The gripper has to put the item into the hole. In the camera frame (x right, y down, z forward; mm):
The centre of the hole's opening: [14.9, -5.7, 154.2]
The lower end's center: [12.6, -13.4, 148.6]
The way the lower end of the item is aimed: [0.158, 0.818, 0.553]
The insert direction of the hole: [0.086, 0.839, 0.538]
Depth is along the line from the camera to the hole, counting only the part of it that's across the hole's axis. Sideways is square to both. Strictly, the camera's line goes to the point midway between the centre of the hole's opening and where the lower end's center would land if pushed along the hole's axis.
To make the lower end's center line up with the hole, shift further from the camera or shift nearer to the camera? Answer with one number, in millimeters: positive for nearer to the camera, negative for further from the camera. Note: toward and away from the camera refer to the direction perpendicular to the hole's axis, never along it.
-0.6
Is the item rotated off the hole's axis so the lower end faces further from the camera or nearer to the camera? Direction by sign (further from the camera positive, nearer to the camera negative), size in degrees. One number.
2
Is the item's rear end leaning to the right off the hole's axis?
no
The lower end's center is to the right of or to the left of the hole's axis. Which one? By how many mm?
left, 1.5 mm
